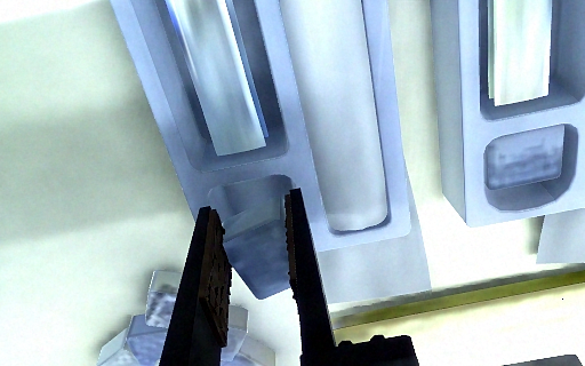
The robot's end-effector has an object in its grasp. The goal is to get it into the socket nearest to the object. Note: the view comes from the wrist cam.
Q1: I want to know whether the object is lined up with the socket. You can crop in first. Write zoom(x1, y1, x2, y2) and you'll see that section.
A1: zoom(160, 110, 350, 300)
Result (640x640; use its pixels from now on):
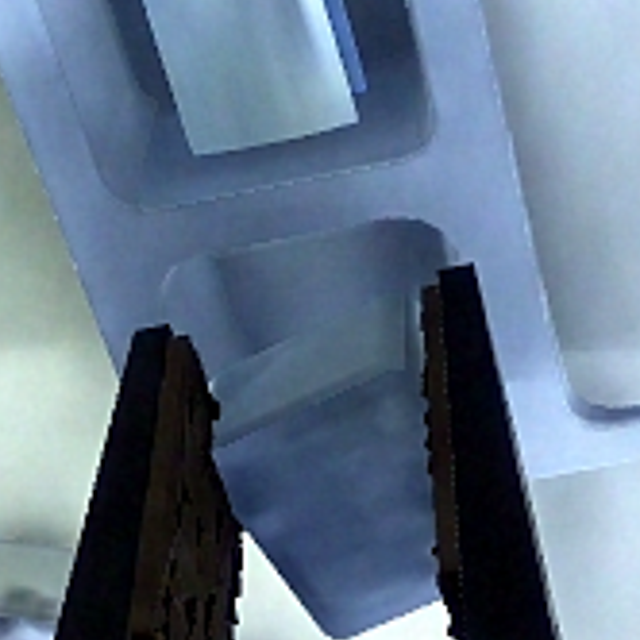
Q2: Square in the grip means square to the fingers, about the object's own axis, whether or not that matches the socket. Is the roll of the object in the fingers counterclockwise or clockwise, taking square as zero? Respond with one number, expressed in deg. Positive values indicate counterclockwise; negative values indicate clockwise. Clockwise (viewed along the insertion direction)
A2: +16
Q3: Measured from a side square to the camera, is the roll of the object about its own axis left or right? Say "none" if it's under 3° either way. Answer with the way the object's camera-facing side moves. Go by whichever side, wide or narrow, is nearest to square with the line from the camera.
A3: Left
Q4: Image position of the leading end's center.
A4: [369, 423]
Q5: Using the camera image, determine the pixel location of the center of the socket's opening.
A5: [328, 356]
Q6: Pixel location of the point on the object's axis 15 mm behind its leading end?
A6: [367, 500]
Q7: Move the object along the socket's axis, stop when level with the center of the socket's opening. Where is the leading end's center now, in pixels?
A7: [368, 356]
